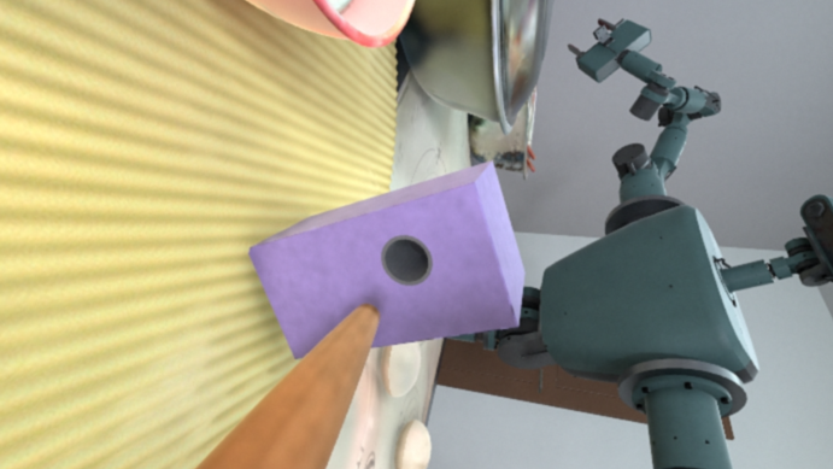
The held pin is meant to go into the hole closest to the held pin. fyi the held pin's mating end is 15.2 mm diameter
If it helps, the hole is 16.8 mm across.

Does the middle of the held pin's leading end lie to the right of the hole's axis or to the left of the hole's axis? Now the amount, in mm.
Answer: 2.7 mm left

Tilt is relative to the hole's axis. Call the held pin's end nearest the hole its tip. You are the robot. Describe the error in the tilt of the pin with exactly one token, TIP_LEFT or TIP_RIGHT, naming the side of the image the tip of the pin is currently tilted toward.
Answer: TIP_LEFT

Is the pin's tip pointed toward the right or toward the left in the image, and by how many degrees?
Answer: Toward the left, 2.0°

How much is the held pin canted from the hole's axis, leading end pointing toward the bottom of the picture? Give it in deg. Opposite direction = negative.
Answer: -4.0

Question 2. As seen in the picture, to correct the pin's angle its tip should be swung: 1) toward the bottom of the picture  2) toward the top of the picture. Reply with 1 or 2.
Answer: 1

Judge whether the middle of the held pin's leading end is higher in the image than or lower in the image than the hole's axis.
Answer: lower

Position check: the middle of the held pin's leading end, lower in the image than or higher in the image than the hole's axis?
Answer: lower

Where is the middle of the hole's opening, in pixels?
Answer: [406, 260]

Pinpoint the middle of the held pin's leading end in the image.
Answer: [368, 313]

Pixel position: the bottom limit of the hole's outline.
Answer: [406, 281]

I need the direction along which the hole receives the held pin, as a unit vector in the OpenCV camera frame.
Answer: [0.31, -0.32, 0.90]

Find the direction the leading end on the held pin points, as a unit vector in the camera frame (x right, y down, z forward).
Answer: [0.28, -0.38, 0.88]

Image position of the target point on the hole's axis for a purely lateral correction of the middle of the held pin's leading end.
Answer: [376, 296]

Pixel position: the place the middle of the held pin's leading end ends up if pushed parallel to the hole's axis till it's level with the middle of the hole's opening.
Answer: [399, 275]
